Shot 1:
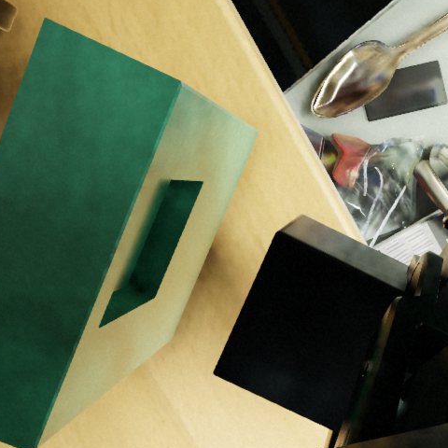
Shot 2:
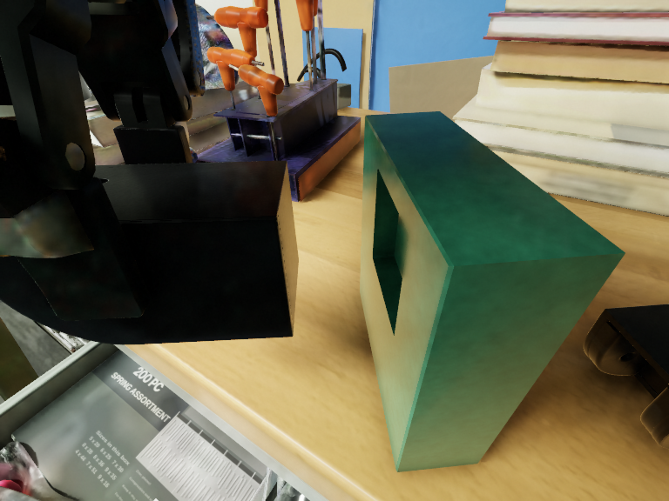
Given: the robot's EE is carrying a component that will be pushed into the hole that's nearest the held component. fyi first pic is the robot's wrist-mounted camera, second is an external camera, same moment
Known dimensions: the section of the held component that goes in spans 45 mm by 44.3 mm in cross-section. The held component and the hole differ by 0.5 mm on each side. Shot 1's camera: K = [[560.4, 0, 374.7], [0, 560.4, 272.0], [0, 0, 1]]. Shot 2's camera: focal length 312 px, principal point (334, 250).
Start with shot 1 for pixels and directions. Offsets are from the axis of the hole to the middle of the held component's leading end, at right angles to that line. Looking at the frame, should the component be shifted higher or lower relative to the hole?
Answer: Lower

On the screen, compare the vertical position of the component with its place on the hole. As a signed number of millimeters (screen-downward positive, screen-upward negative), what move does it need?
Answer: +1.8 mm

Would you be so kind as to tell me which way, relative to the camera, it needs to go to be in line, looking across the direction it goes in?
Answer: Away from the camera

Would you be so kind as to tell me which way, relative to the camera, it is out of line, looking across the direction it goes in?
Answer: Toward the camera
